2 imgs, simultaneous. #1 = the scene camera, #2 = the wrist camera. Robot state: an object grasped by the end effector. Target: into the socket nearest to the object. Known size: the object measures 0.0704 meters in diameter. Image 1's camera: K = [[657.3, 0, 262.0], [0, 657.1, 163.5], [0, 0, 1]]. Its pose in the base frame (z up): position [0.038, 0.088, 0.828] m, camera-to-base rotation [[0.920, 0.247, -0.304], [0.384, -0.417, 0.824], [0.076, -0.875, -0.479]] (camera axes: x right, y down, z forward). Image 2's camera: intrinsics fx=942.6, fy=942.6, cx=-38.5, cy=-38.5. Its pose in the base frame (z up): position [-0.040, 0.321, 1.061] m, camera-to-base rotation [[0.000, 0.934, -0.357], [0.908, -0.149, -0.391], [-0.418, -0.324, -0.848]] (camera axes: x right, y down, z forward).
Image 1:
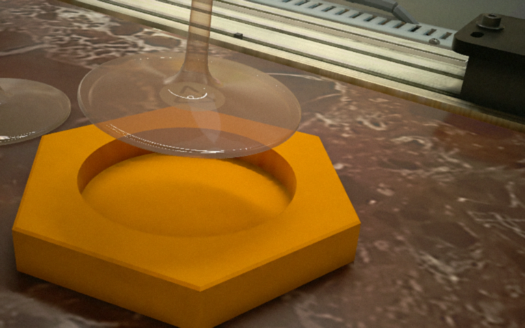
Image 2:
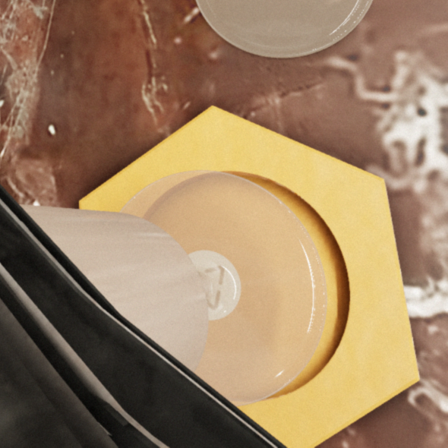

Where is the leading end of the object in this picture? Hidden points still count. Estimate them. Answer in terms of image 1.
(191, 101)
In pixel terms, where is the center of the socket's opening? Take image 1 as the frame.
(189, 174)
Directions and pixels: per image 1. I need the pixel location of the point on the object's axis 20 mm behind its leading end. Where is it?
(198, 42)
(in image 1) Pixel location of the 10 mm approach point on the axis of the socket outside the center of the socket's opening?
(189, 148)
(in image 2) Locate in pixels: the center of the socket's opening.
(232, 281)
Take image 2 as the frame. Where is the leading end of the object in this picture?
(208, 284)
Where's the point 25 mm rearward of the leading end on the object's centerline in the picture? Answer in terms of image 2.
(191, 288)
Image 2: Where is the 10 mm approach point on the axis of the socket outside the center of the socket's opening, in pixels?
(226, 280)
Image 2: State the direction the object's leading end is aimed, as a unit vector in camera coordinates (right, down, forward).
[0.43, 0.25, 0.87]
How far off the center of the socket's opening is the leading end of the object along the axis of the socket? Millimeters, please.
28.7 mm
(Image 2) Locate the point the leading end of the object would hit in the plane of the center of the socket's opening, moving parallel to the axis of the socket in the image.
(224, 287)
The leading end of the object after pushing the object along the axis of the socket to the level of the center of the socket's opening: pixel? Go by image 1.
(189, 179)
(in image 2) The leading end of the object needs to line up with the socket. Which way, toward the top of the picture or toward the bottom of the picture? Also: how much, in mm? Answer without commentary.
1.8 mm up
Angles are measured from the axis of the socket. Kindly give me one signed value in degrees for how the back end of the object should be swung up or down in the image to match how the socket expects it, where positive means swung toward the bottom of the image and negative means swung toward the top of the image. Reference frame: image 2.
-5°
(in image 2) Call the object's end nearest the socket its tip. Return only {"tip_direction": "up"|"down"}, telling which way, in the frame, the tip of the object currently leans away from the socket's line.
{"tip_direction": "up"}
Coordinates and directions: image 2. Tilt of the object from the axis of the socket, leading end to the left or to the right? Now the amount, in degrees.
1° right
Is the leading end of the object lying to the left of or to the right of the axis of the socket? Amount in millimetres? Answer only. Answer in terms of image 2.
2.7 mm left
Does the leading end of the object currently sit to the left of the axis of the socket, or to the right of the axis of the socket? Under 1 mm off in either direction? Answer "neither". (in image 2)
left
